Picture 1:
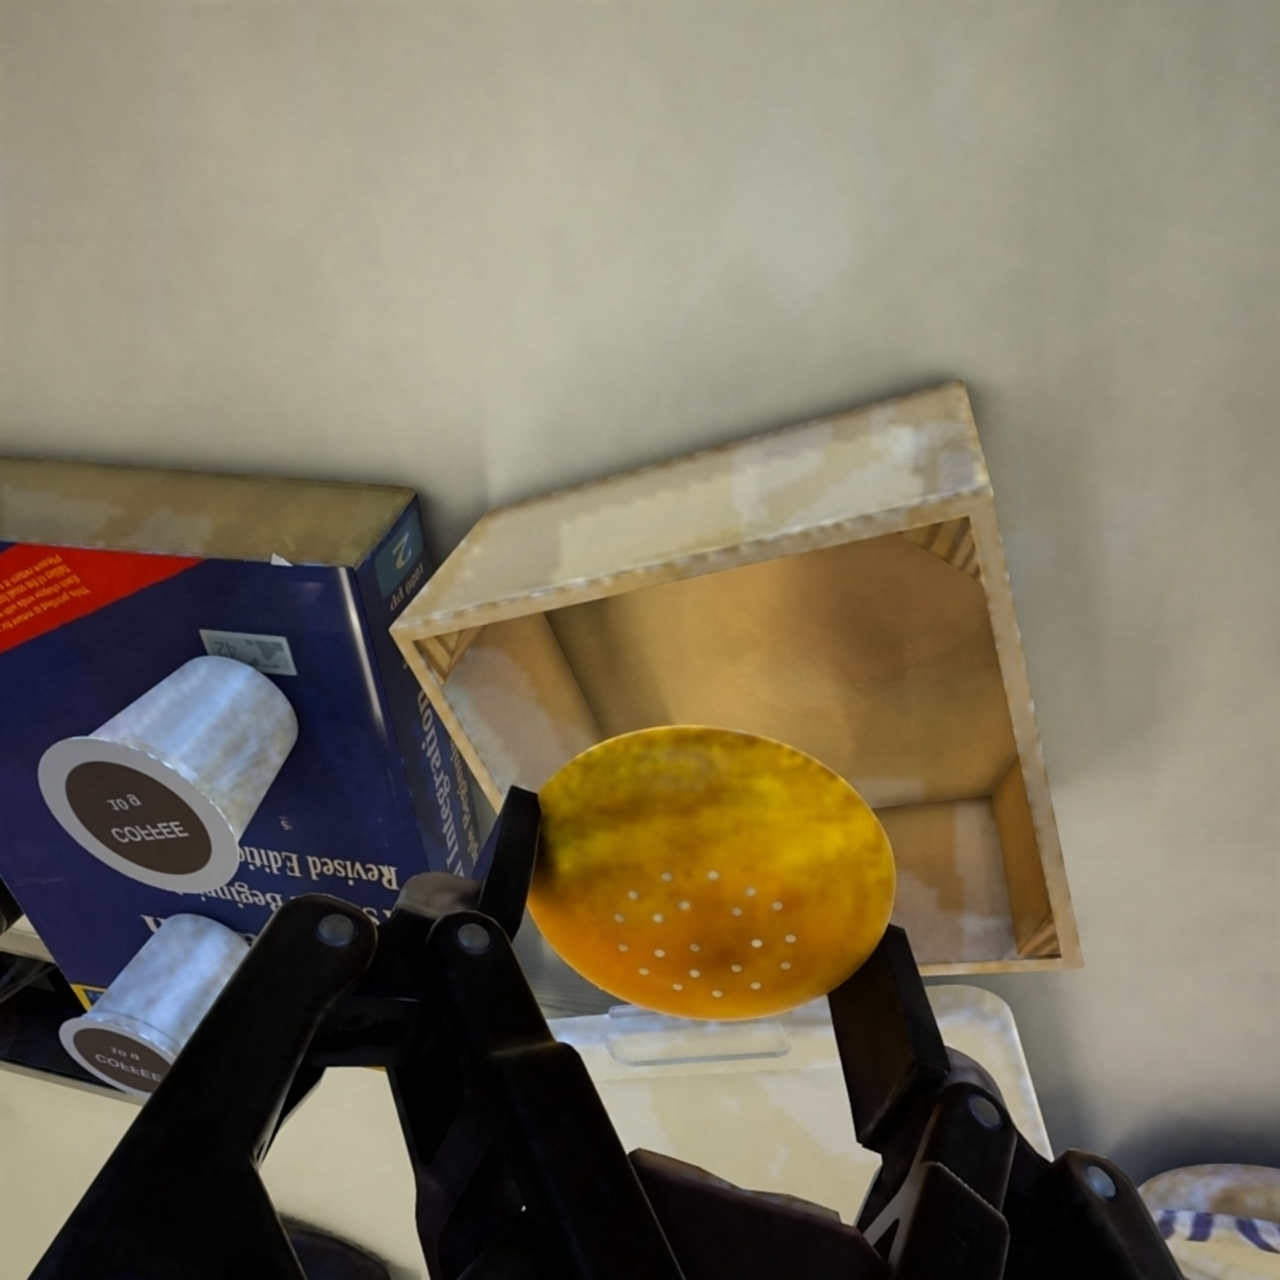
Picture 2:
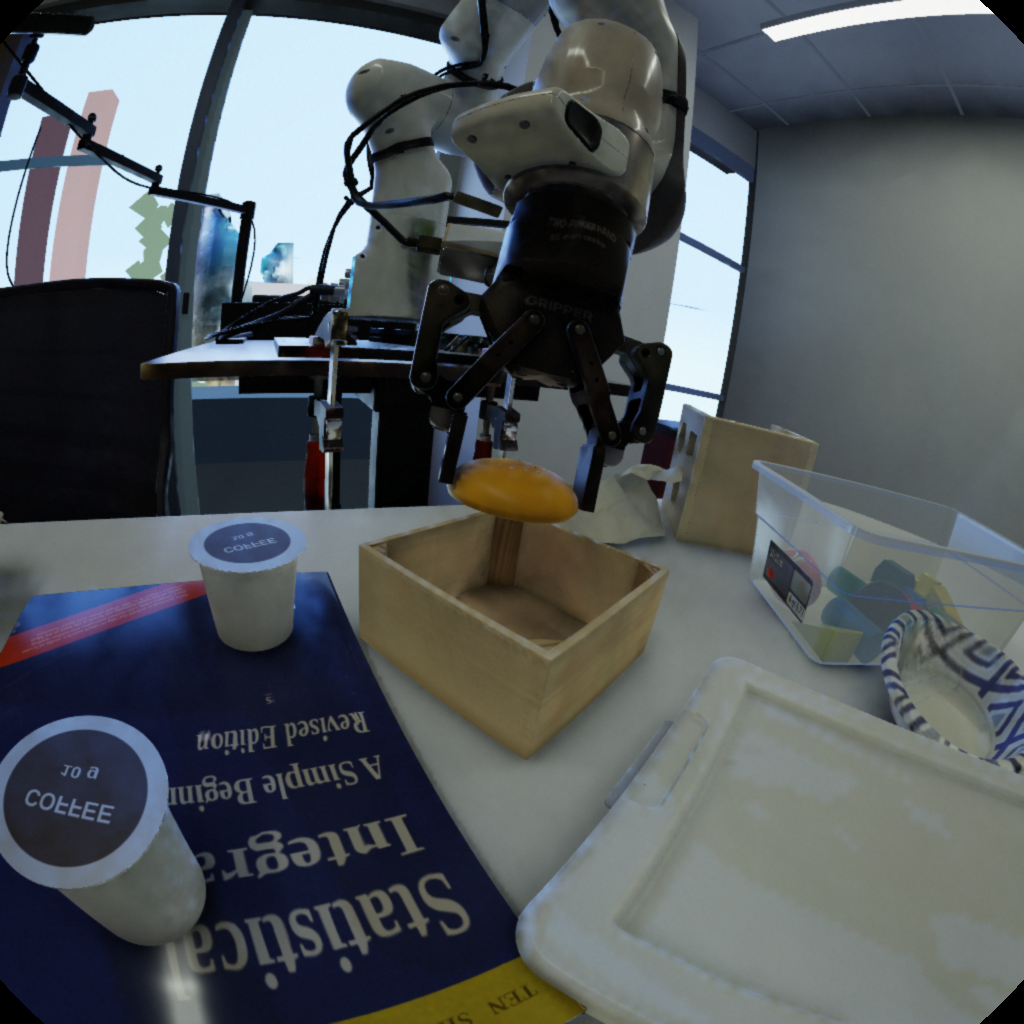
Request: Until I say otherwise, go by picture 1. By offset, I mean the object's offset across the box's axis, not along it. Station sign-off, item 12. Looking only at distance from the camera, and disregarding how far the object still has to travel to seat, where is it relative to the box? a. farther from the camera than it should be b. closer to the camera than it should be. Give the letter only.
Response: b
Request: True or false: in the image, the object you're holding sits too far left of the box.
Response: True
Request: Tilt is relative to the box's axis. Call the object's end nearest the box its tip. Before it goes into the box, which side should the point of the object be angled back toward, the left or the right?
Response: It should be angled back toward the right.
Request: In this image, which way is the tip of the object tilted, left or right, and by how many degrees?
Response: Left, 5 degrees
